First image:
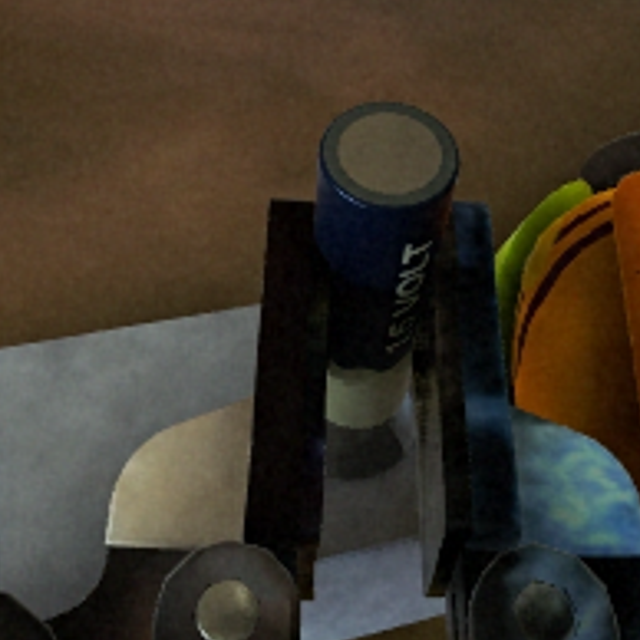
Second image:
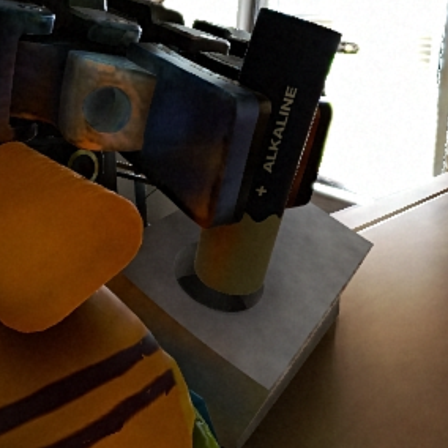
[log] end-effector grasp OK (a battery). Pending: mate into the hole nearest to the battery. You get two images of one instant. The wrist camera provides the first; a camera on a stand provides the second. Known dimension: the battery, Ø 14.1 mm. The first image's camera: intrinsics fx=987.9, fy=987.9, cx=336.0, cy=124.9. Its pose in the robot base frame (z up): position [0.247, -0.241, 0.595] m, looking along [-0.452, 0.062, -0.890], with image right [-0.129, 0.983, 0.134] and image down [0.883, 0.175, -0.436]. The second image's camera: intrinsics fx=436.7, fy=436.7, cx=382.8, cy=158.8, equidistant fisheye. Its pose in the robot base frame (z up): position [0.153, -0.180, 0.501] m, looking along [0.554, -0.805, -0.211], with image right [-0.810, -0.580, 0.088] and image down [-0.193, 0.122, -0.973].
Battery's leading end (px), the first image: (355, 384)
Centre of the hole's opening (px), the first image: (345, 415)
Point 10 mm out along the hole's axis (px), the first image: (351, 369)
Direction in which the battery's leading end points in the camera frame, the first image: [-0.05, 0.65, 0.76]
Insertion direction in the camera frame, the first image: [-0.08, 0.78, 0.62]
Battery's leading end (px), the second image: (227, 278)
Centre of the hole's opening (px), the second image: (219, 274)
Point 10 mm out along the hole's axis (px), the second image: (233, 239)
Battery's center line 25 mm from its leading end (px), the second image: (257, 162)
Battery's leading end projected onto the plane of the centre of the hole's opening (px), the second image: (224, 287)
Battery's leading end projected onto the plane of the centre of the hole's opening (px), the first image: (353, 396)
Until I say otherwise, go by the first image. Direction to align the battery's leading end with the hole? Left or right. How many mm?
0.8 mm left
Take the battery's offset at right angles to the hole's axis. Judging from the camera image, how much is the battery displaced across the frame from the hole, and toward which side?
0.8 mm toward the right
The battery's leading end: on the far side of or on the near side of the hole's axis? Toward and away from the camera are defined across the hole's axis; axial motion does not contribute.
Far side
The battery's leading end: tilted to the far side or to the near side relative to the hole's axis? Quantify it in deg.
11° to the far side
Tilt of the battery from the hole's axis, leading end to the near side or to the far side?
Far side
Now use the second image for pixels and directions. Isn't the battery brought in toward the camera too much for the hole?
Yes
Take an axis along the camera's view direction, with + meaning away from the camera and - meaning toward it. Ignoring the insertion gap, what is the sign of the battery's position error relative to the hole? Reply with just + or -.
-
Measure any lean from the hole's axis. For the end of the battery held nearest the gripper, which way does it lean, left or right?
left
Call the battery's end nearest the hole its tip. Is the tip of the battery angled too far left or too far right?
Too far right
